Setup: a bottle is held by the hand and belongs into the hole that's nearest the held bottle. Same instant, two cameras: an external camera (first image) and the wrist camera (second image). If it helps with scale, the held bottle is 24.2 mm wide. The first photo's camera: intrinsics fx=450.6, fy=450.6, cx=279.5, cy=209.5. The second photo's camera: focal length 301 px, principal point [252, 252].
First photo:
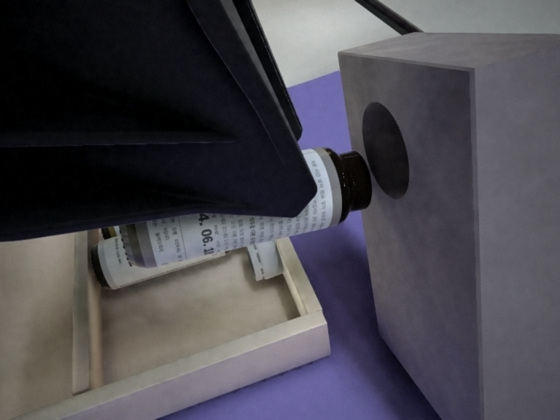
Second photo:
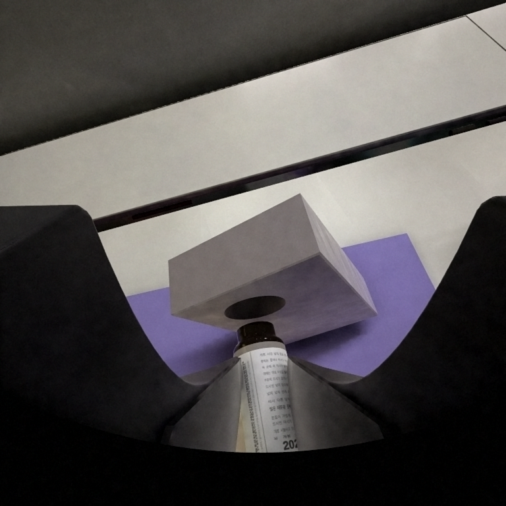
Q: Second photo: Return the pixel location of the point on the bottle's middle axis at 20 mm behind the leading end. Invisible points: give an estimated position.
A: [263, 372]
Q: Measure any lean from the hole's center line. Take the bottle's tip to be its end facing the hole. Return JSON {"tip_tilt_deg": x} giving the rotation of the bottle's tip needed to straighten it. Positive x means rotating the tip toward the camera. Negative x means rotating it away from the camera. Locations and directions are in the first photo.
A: {"tip_tilt_deg": 6}
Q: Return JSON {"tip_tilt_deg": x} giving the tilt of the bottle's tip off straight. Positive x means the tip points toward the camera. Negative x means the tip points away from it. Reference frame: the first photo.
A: {"tip_tilt_deg": -6}
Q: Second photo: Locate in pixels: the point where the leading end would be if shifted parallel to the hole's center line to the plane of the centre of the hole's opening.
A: [252, 316]
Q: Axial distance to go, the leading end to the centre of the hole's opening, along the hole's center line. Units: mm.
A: 6.5 mm
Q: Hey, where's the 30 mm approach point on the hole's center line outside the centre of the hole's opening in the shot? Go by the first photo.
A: [285, 180]
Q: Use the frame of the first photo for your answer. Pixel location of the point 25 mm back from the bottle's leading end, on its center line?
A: [280, 196]
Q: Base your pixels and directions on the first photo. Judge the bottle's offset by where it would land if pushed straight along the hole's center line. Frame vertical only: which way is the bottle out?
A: Toward the bottom
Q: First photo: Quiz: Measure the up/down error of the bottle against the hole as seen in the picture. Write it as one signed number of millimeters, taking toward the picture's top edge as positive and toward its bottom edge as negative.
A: -6.0 mm
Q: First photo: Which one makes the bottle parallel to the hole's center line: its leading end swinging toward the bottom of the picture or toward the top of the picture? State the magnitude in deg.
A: 5 deg up
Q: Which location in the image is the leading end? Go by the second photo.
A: [255, 329]
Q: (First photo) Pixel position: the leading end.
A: [357, 180]
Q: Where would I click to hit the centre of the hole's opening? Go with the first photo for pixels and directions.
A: [383, 151]
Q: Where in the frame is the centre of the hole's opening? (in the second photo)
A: [255, 308]
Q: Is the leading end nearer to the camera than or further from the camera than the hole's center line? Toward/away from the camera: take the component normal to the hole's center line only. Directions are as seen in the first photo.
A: further
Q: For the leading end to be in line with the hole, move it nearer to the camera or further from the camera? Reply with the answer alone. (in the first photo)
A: nearer
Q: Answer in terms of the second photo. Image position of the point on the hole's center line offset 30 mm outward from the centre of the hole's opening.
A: [268, 377]
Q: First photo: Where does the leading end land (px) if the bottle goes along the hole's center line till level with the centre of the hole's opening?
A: [377, 174]
